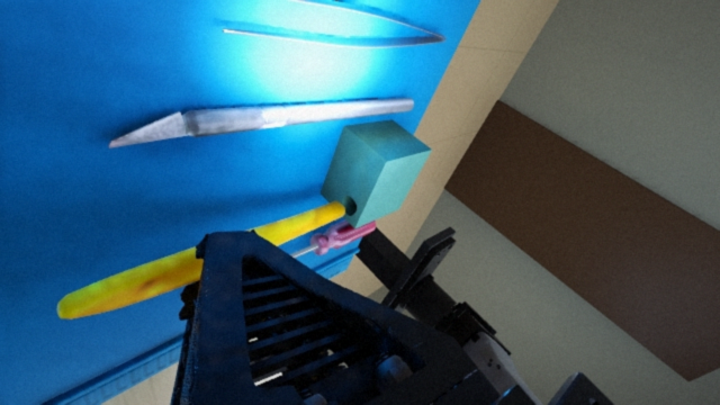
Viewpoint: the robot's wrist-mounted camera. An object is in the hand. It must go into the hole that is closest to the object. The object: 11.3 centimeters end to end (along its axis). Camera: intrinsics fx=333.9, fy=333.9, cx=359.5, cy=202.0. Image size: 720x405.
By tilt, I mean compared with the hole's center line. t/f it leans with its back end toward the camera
true
